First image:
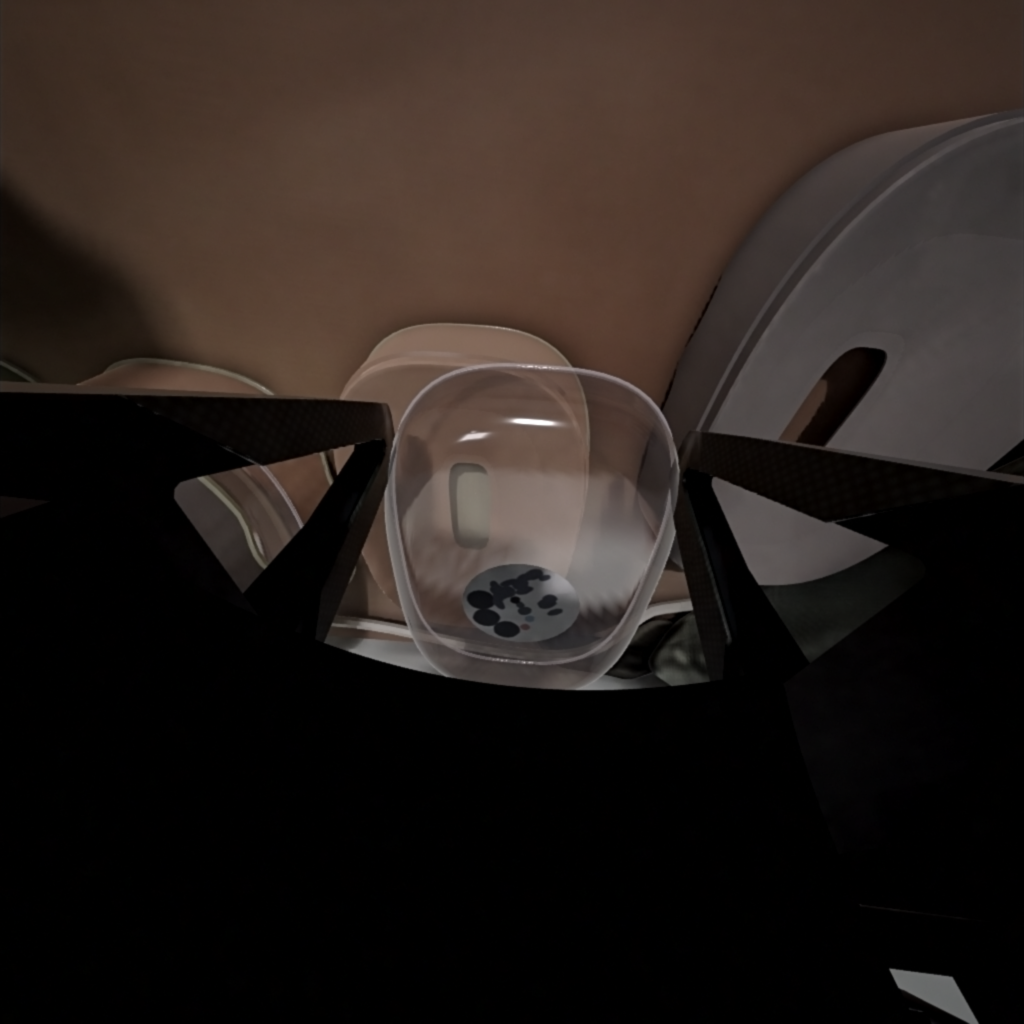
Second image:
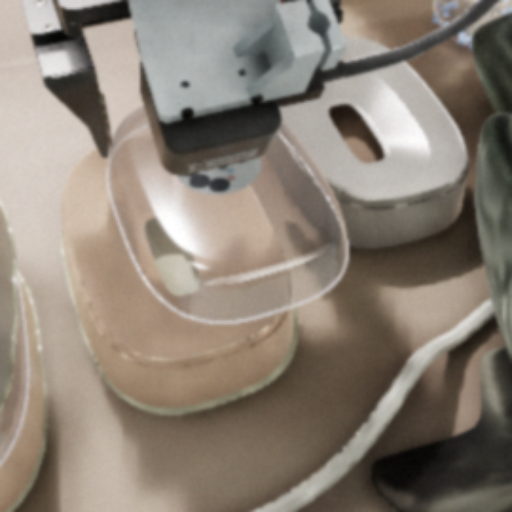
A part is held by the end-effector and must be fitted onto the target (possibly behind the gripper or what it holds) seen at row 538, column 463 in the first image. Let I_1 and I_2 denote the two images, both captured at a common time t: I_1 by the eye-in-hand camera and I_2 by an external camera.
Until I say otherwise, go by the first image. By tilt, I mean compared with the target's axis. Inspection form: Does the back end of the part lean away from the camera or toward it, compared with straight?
The back end leans 5° toward the camera.
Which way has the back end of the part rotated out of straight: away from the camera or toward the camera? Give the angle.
Toward the camera, 5°
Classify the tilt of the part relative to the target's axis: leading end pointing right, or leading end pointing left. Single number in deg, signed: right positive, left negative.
1
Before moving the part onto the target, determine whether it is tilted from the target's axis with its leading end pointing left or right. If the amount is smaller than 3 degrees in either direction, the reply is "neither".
neither
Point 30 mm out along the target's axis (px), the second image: (167, 184)
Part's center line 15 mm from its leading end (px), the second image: (218, 177)
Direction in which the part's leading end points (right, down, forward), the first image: [0.07, -0.57, 0.82]
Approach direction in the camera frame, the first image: [0.06, -0.63, 0.77]
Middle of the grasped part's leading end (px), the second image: (220, 201)
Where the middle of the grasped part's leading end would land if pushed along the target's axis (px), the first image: (523, 542)
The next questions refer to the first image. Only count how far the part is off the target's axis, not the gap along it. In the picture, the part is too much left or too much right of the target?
Too much right
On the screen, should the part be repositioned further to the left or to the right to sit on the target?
It should be repositioned further to the left.
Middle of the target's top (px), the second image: (170, 229)
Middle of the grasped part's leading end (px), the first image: (522, 559)
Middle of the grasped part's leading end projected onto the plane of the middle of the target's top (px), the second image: (220, 215)
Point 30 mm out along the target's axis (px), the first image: (448, 600)
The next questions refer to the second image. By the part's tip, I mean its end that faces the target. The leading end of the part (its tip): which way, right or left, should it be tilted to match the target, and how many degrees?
Left, 2°
